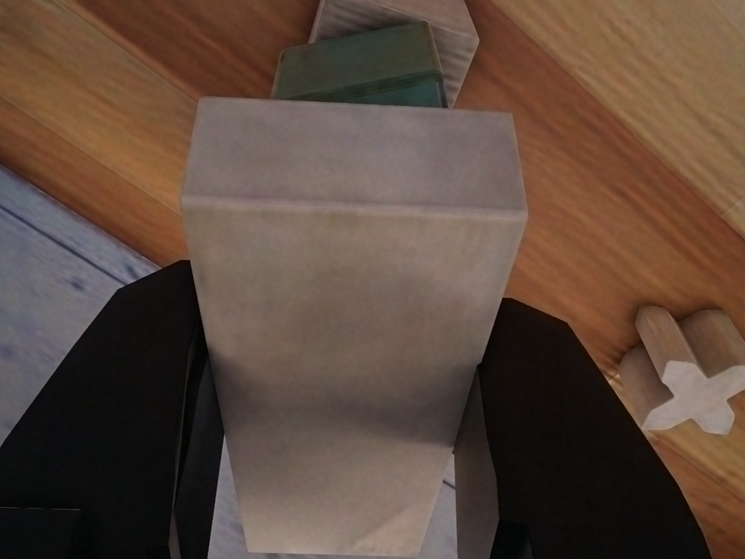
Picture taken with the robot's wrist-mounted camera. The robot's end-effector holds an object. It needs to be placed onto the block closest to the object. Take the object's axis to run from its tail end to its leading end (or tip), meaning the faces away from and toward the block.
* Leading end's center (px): (343, 351)
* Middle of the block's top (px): (371, 172)
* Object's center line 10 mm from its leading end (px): (340, 416)
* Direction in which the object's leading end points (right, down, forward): [0.01, -0.80, 0.60]
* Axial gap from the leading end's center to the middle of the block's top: 35 mm
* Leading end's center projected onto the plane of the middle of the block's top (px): (346, 223)
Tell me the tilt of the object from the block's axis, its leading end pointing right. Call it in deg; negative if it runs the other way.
1
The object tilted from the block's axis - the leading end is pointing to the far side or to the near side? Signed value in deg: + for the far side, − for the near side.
-19
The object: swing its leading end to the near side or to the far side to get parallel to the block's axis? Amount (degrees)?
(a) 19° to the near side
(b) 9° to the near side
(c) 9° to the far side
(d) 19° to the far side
d
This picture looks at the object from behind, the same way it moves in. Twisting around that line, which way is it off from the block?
Clockwise.
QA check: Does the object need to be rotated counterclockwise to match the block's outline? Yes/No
Yes
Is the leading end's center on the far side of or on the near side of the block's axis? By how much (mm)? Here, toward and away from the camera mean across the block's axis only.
Far side, 10 mm
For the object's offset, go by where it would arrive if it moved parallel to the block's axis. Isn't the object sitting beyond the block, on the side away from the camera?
Yes
